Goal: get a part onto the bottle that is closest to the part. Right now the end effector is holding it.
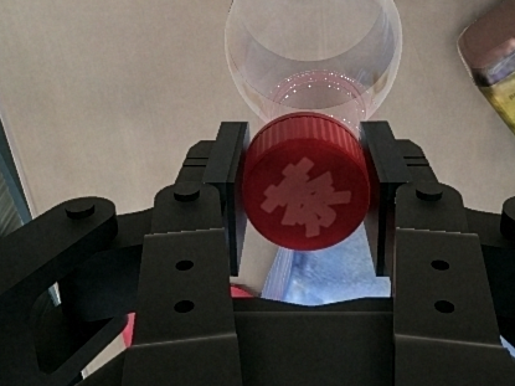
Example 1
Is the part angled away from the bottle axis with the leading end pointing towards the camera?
No
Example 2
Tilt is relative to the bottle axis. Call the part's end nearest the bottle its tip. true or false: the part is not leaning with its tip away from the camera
false
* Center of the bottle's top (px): (320, 156)
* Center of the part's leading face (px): (304, 166)
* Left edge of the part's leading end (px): (245, 168)
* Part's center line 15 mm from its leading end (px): (305, 197)
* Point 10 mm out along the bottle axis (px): (322, 180)
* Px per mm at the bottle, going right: 4.0
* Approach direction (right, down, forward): [0.02, -0.51, 0.86]
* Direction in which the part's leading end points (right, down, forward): [0.01, -0.37, 0.93]
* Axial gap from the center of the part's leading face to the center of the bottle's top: 5 mm
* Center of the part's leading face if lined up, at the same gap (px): (321, 167)
